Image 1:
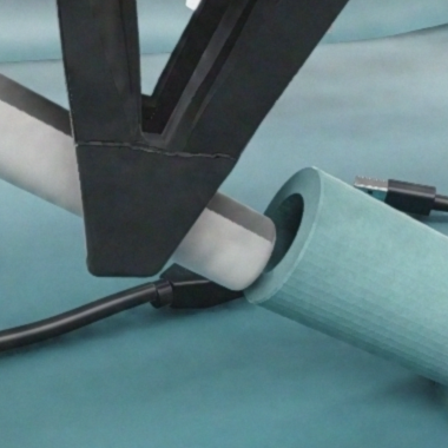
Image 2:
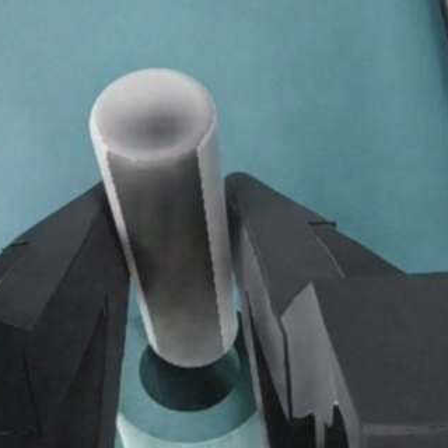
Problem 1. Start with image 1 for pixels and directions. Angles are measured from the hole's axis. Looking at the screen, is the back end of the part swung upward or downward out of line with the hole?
upward
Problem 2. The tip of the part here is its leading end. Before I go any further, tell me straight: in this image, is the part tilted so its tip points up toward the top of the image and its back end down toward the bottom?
No
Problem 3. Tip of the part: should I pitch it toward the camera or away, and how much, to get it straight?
Toward, 2°
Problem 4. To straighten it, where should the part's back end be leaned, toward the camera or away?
It should be leaned away from the camera.
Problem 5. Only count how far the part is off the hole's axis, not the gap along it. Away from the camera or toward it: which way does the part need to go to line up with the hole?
toward
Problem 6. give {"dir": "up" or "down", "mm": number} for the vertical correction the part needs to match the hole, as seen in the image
{"dir": "up", "mm": 6.3}
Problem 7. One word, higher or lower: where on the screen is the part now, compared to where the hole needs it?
lower
